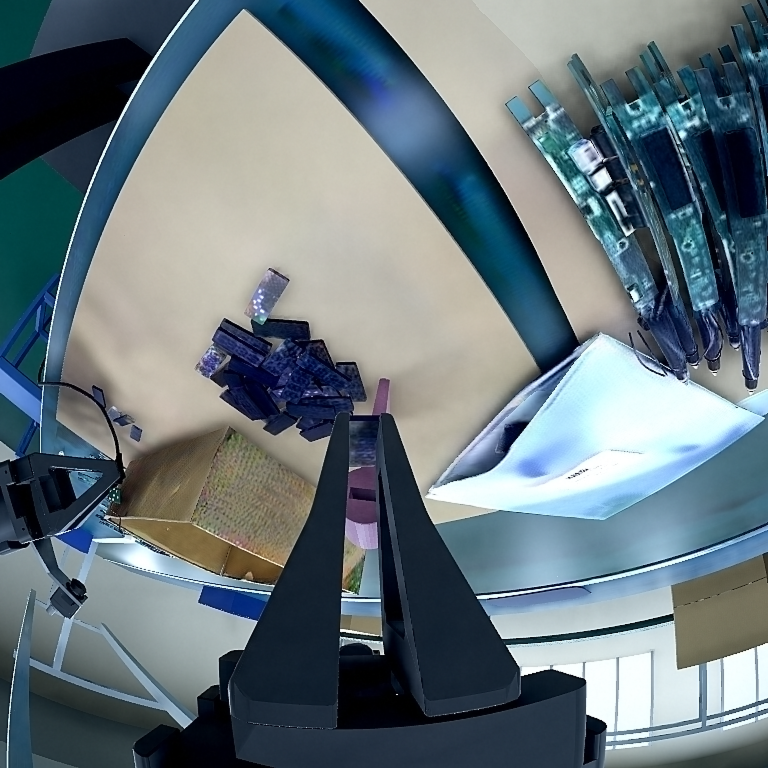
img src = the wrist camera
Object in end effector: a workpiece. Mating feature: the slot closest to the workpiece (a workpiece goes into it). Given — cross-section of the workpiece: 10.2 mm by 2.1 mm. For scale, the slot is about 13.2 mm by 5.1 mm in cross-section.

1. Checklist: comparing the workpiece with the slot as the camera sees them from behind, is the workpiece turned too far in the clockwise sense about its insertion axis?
No
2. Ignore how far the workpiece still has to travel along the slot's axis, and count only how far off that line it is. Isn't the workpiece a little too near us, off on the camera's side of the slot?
No
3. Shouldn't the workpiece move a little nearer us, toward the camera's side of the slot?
Yes
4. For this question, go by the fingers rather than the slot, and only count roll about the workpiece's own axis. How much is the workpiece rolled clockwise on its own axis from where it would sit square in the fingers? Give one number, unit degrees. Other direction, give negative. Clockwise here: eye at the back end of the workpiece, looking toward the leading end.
-2
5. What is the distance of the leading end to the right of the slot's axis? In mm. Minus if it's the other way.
-0.6
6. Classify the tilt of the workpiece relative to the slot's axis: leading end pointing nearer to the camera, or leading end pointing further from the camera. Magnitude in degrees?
1° further
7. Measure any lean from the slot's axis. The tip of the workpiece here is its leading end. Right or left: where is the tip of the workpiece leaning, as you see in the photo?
left
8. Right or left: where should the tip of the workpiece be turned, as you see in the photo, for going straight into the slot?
right
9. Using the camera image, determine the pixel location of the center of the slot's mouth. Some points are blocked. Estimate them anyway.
(365, 494)
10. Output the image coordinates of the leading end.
(360, 464)
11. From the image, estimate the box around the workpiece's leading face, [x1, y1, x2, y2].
[345, 461, 374, 467]
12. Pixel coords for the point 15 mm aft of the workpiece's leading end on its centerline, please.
(362, 441)
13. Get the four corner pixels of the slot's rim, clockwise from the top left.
(350, 487), (383, 490), (381, 502), (348, 498)
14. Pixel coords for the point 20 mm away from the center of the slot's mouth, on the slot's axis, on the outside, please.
(362, 471)
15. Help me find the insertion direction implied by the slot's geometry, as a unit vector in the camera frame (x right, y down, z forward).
[0.01, 0.66, 0.75]
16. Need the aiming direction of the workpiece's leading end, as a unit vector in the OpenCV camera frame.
[-0.10, 0.65, 0.75]
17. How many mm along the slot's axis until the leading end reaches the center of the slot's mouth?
22.3 mm
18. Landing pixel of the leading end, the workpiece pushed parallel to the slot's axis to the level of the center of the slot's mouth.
(363, 490)
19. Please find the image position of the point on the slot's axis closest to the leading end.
(362, 468)
